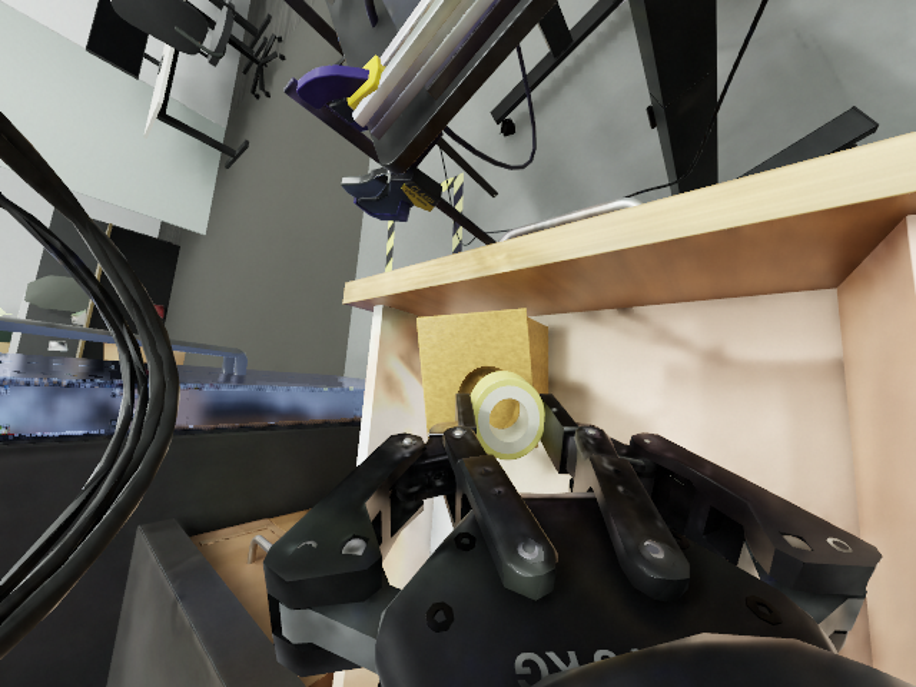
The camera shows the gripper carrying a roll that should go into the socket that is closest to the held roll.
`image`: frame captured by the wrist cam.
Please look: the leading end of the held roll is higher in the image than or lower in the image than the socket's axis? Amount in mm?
Higher, 1.6 mm
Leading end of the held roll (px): (502, 409)
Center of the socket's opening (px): (488, 402)
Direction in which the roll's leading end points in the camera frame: [-0.06, -0.15, 0.99]
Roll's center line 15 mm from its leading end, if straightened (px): (508, 415)
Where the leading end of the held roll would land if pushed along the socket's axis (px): (492, 399)
